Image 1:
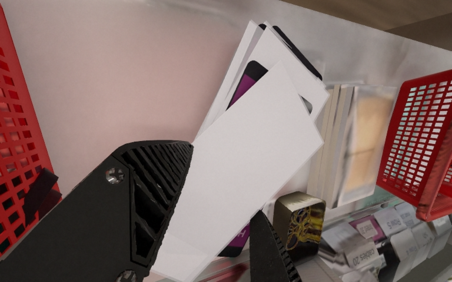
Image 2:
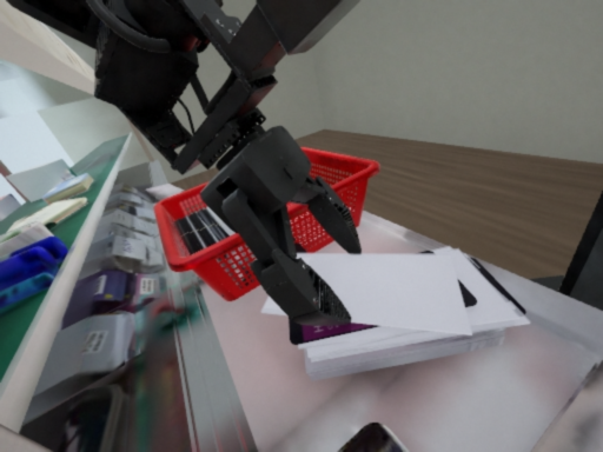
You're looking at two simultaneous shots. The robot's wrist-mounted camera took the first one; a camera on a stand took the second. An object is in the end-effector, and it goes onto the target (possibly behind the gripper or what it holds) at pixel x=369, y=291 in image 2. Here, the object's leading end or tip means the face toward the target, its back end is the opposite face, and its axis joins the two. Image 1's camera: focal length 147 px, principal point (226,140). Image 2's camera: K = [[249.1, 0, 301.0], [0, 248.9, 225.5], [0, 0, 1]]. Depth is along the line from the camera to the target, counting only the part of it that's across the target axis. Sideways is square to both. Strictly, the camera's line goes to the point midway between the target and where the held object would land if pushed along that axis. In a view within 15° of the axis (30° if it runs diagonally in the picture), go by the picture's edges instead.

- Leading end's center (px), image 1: (230,181)
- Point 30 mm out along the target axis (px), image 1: (264,192)
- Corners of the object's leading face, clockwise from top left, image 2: (289,254), (450,255), (472,335), (261,313)
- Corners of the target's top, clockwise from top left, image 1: (250,56), (314,105), (238,258), (159,253)
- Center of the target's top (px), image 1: (243,173)
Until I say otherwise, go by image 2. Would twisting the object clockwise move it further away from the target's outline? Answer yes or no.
Yes
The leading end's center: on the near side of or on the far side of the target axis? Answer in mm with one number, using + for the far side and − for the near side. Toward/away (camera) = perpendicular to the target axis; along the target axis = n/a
8.4
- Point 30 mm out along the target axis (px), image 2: (366,268)
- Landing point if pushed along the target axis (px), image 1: (228,179)
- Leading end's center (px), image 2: (356,283)
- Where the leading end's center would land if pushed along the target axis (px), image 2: (356,286)
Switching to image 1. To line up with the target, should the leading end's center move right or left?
Right
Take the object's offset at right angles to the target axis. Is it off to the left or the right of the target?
left
